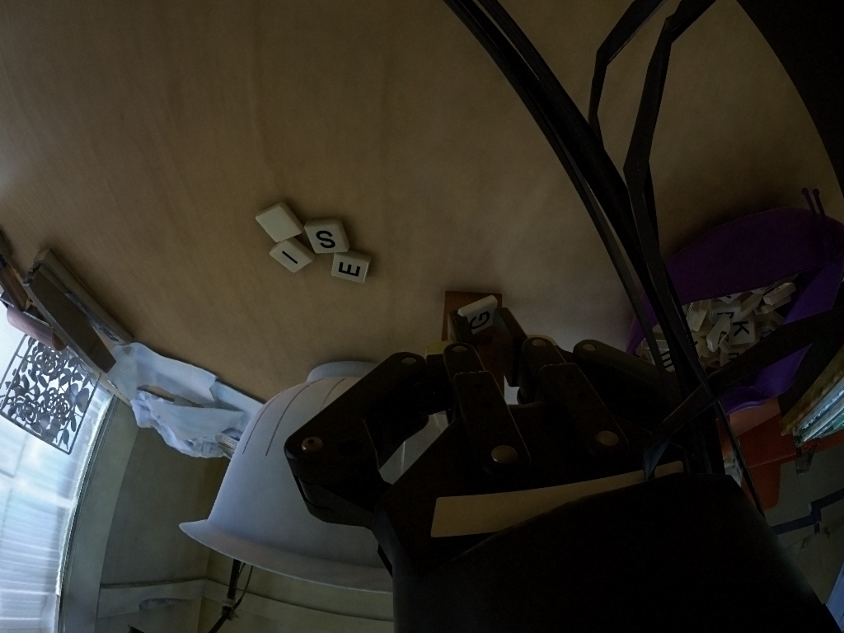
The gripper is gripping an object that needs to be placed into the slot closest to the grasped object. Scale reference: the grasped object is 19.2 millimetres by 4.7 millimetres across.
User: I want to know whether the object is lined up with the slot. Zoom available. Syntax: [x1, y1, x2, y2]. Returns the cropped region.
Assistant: [420, 270, 520, 370]
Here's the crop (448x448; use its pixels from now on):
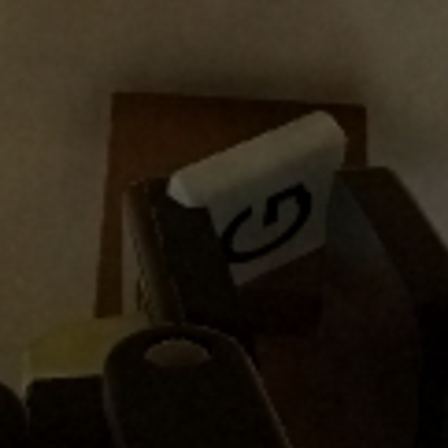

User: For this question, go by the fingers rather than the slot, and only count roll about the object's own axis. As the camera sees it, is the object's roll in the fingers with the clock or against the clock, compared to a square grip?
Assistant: against the clock

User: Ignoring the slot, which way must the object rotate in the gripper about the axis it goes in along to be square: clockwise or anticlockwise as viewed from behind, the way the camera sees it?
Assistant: clockwise

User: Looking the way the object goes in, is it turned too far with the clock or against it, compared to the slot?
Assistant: Against it

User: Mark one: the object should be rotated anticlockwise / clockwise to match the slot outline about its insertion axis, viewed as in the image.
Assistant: clockwise

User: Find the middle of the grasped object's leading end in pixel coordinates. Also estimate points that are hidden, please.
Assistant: (247, 264)

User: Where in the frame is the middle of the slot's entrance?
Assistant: (236, 310)

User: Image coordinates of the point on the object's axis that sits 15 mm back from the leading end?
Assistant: (257, 179)

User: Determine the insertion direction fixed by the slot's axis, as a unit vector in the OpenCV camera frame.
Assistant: [0.04, 0.60, 0.80]

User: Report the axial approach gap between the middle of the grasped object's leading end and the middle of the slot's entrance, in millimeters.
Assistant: 9.3 mm

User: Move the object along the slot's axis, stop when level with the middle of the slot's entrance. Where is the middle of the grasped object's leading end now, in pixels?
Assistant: (240, 311)

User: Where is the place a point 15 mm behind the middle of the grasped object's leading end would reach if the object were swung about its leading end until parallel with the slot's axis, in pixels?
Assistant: (258, 180)

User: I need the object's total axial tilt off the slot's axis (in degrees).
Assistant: 1°
